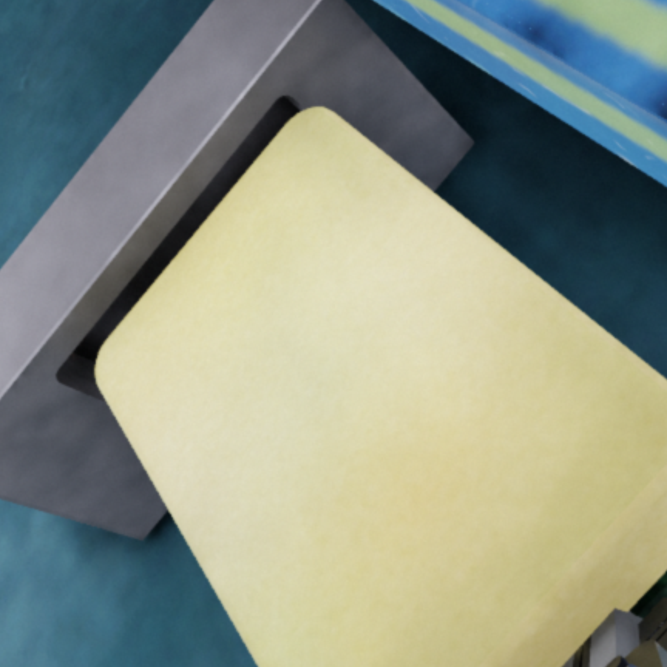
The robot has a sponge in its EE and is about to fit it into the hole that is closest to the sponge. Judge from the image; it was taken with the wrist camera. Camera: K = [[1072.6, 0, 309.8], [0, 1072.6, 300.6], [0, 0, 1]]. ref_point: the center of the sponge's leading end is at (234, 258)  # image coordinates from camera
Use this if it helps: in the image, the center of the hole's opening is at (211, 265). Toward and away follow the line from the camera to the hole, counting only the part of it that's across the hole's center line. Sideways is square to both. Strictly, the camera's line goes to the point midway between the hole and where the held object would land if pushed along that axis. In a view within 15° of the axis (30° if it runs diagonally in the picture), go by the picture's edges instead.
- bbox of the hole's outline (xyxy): [50, 90, 362, 420]
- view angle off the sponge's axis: 40 degrees
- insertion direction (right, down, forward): [-0.54, -0.53, 0.65]
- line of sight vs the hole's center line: 44 degrees
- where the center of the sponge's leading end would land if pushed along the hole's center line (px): (226, 250)

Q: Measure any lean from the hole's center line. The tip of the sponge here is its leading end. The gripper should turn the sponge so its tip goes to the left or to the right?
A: So the tip goes to the left.

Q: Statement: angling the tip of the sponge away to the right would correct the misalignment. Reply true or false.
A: false

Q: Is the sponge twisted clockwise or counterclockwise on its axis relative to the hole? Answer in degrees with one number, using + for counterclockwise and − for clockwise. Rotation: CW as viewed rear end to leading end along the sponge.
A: 0

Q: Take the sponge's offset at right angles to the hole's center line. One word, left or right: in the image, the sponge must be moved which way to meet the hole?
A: left

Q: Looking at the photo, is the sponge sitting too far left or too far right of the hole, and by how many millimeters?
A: Too far right, 4.7 mm

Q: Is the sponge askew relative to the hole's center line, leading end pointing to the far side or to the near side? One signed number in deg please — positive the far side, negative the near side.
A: 5
